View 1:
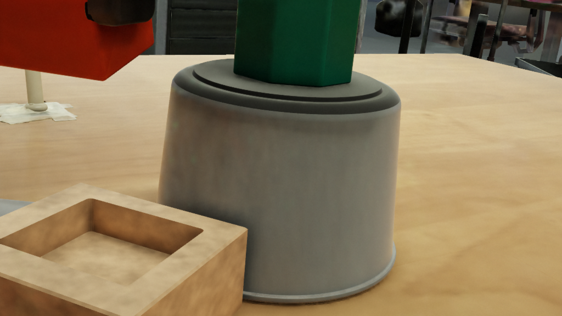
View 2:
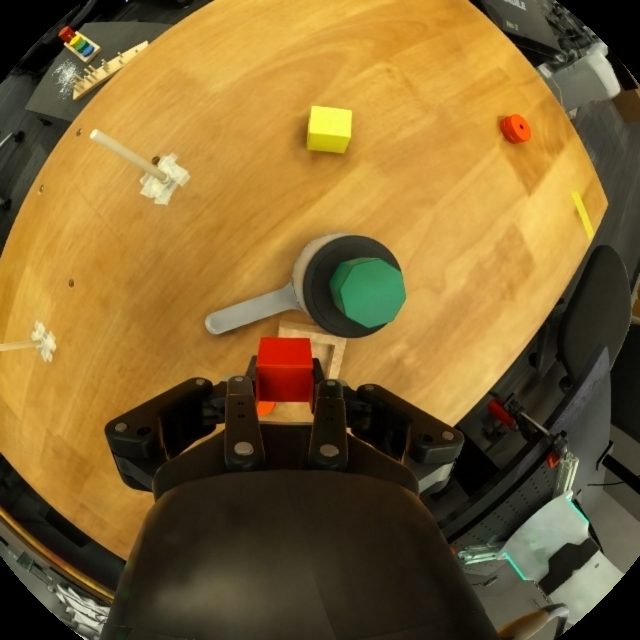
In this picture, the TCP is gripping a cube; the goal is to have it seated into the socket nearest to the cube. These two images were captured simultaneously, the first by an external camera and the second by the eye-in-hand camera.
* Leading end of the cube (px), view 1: (77,55)
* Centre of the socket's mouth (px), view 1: (105,235)
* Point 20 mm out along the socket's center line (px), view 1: (105,161)
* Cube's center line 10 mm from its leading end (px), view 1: (71,19)
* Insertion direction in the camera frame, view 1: [-0.09, 0.94, 0.32]
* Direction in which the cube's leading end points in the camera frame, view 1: [-0.02, 0.86, 0.51]
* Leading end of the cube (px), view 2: (285,354)
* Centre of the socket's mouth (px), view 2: (309,360)
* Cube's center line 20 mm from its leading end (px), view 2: (284,372)
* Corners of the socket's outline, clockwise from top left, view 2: (290,338), (335,344), (327,381), (284,375)
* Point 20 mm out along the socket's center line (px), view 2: (311,370)
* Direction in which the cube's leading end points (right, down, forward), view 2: [-0.10, -0.44, 0.89]
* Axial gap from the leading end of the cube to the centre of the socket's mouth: 0.041 m
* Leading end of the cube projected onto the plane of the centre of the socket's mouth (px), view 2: (285,337)
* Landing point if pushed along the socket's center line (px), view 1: (79,194)
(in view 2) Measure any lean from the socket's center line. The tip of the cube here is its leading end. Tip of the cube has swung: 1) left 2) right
2
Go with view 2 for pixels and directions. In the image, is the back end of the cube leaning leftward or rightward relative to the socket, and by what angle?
Leftward, 2°
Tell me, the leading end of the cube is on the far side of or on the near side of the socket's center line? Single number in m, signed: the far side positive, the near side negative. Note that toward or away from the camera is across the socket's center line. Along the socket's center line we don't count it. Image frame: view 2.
-0.023
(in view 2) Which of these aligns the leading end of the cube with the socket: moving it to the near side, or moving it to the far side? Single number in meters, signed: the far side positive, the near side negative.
0.023
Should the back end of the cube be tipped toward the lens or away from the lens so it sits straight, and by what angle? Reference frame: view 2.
Toward the lens, 13°
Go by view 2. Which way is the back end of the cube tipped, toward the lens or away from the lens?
Away from the lens
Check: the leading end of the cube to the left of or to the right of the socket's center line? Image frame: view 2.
Left
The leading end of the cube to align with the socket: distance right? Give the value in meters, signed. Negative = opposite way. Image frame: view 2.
0.018
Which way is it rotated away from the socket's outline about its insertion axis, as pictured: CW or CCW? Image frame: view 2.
CCW
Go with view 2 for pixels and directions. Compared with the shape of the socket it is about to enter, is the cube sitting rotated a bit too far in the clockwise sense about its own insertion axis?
No
